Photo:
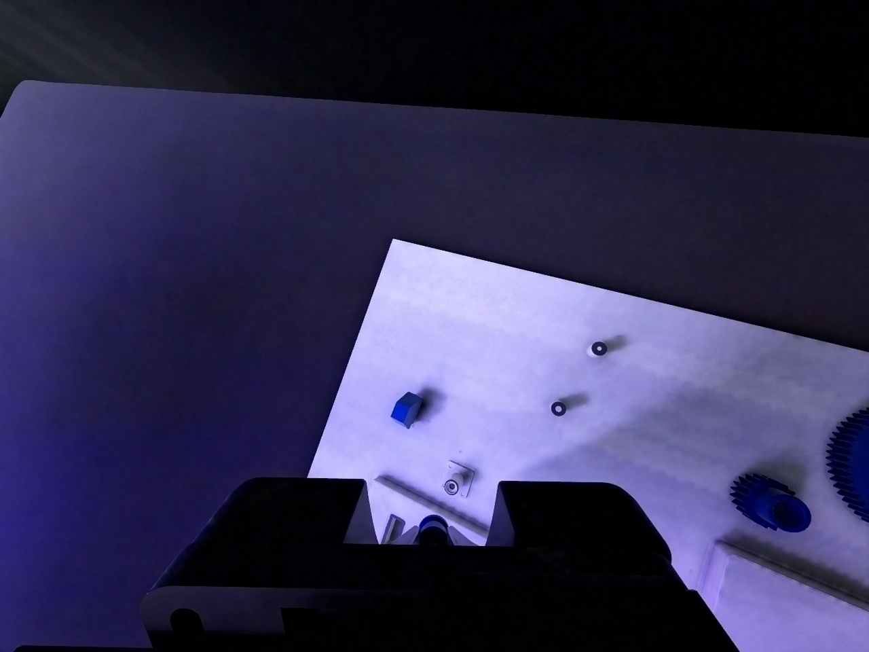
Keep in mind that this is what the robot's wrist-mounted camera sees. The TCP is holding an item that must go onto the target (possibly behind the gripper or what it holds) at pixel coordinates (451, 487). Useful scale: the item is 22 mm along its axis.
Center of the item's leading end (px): [433, 531]
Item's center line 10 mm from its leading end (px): [433, 540]
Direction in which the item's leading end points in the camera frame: [-0.01, 0.24, 0.97]
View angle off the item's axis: 19 deg
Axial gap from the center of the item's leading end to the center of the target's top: 37 mm
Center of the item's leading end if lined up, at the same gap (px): [433, 512]
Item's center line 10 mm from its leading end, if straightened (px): [427, 541]
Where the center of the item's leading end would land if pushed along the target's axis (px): [451, 502]
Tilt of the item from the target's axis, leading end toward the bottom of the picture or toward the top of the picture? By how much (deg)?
4 deg down
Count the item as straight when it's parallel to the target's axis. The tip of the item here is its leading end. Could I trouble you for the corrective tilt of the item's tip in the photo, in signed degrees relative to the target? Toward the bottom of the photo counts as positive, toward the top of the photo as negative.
-4°
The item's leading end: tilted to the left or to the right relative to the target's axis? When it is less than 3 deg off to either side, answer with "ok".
Left
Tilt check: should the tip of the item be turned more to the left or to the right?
right
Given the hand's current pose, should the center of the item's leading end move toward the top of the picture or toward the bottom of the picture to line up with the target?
Up
